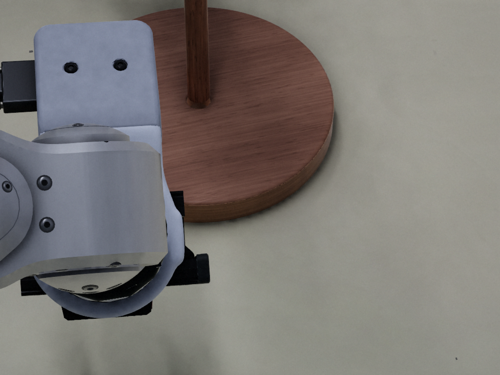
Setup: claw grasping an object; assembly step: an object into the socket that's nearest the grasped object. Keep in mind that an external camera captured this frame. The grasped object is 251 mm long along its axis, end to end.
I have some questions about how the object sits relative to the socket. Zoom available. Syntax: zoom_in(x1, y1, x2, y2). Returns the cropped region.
zoom_in(150, 10, 260, 120)
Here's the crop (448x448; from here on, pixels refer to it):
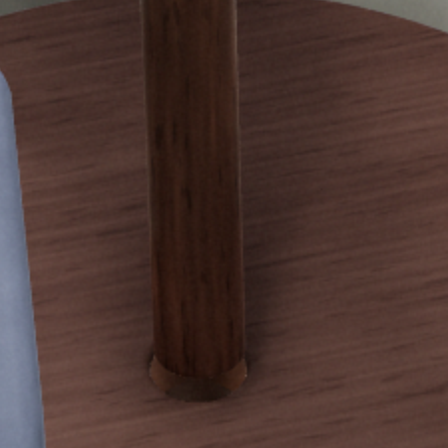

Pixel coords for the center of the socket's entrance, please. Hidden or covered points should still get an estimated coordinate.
[198, 364]

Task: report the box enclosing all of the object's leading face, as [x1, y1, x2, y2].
[154, 326, 245, 380]

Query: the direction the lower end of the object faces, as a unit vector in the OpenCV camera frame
[0.01, 0.77, 0.64]

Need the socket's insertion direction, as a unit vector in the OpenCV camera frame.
[-0.02, 0.65, 0.76]

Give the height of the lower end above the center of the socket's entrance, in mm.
4 mm

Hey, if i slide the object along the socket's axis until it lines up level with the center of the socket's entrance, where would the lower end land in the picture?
[199, 373]

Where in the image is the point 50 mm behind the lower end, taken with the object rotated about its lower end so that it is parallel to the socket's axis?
[198, 79]

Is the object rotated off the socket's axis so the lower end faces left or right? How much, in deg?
right, 1°

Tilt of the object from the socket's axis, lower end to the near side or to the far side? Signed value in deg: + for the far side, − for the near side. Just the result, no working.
-10

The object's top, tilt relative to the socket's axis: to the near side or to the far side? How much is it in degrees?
far side, 10°

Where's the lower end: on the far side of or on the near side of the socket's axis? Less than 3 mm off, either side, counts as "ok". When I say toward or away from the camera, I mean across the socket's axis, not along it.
ok

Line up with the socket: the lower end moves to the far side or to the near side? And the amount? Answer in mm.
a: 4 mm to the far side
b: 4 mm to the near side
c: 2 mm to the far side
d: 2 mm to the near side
c

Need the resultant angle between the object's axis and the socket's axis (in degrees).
10°
